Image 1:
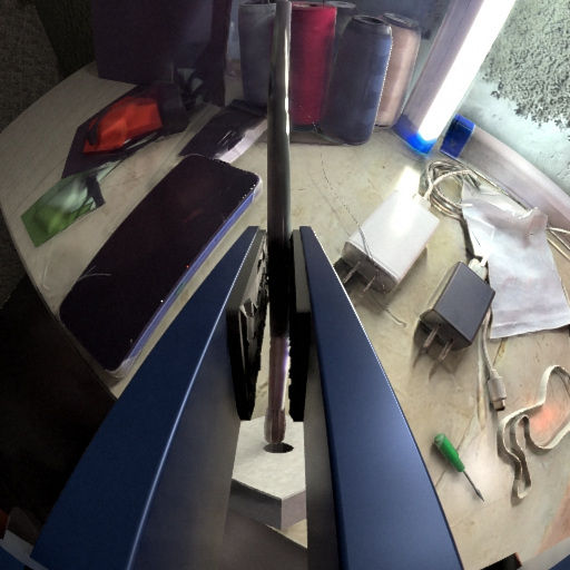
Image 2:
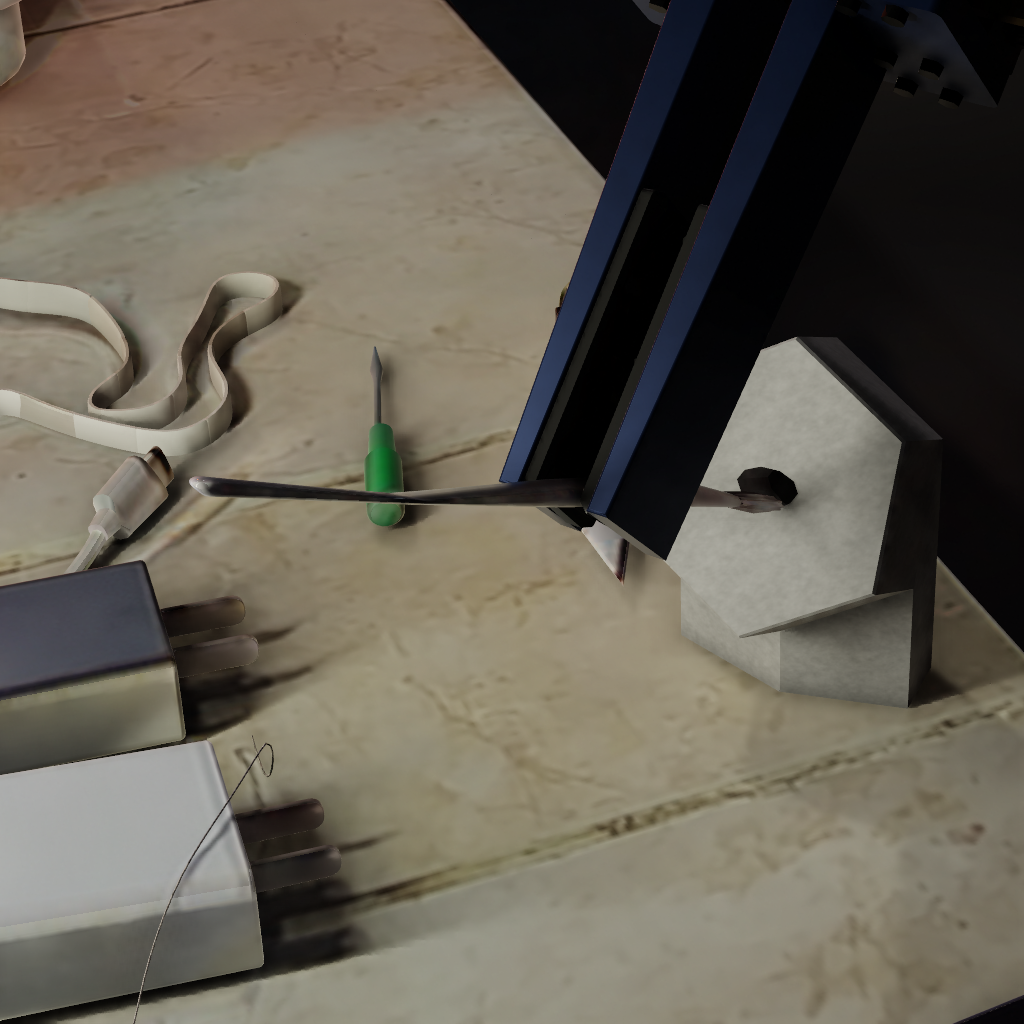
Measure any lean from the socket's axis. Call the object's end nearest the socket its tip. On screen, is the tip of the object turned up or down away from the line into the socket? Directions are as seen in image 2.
down
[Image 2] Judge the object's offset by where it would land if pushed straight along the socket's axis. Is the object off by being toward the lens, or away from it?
Toward the lens, 0.8 mm.
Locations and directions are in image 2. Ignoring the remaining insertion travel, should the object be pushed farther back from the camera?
Yes.
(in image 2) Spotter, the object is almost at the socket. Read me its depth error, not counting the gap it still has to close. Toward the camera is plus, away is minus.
+0.8 mm
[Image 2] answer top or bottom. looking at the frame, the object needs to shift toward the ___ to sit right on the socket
top
